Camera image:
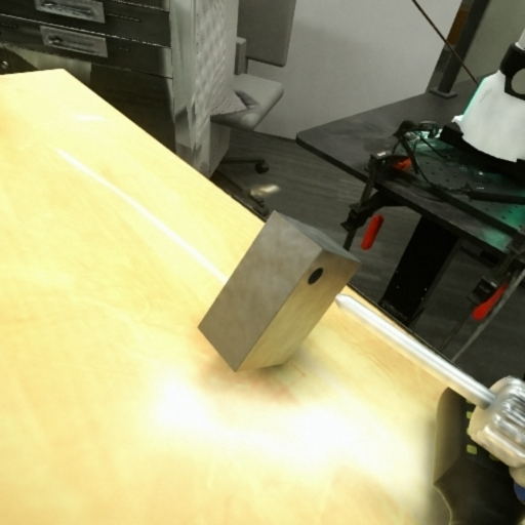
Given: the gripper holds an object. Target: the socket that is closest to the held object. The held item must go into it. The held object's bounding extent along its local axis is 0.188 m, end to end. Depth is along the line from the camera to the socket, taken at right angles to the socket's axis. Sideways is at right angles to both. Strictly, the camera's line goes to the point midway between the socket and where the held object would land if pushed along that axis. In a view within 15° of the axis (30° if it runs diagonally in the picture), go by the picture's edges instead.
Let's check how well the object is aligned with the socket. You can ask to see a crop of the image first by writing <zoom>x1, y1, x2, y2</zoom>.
<zoom>290, 230, 440, 380</zoom>
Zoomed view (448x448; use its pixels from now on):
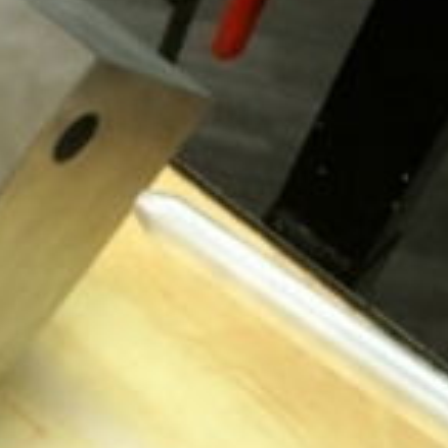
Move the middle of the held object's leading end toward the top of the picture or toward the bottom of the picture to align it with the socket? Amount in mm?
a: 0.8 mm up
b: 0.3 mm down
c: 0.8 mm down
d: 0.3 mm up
a
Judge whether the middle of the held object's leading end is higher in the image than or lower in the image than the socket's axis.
lower
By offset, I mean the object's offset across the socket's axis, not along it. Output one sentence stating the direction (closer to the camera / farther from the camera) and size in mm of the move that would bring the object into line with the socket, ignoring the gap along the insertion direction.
Move it 3.1 mm closer to the camera.
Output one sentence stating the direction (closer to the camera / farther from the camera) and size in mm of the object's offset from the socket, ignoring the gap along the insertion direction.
The object is 3.1 mm farther from the camera.
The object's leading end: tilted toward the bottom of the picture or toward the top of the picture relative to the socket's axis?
down
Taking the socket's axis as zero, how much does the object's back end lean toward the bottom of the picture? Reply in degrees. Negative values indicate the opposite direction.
-5
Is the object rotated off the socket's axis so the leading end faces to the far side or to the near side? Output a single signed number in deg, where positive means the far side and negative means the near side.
-10
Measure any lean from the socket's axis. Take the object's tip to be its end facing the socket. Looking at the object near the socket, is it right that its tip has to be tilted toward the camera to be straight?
No
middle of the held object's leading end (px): x=138, y=198
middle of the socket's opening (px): x=76, y=137
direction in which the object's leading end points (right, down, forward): [-0.75, -0.55, 0.36]
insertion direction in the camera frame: [-0.64, -0.58, 0.51]
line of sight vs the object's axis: 80°
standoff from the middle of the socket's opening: 10.0 mm
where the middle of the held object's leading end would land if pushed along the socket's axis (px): x=79, y=149
